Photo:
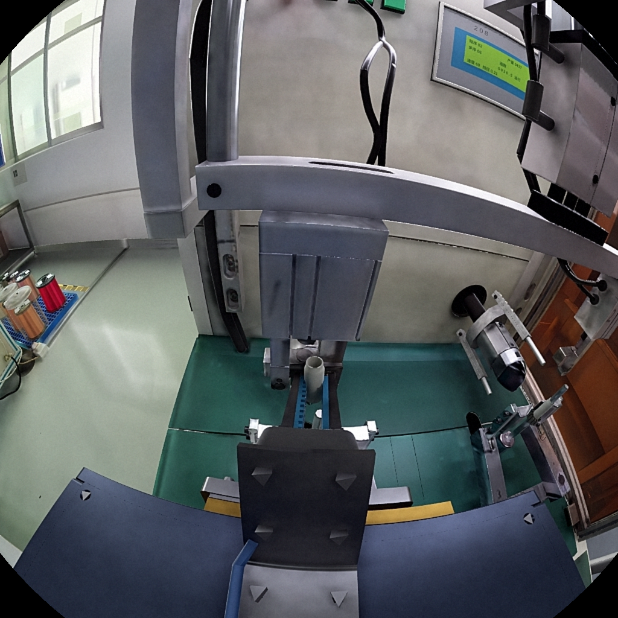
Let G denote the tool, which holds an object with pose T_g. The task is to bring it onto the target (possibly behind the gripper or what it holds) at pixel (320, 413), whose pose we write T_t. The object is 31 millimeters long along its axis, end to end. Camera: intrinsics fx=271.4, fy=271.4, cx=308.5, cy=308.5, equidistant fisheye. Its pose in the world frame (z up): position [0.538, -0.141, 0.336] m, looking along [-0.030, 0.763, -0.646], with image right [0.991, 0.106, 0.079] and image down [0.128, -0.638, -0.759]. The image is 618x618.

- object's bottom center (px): [313, 396]
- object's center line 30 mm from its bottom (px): [314, 362]
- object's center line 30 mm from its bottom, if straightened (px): [318, 367]
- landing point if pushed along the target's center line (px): [310, 412]
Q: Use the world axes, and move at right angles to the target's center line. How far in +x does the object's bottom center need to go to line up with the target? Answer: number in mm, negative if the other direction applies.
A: 7
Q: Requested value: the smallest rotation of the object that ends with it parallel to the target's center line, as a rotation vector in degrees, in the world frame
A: [6, 5, 0]
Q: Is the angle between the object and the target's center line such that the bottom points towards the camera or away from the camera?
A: towards
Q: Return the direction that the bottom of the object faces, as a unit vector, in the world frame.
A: [0.08, -0.10, -0.99]
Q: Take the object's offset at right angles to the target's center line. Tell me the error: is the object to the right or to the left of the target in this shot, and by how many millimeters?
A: To the left, 7 millimeters
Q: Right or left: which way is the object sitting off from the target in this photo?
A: left
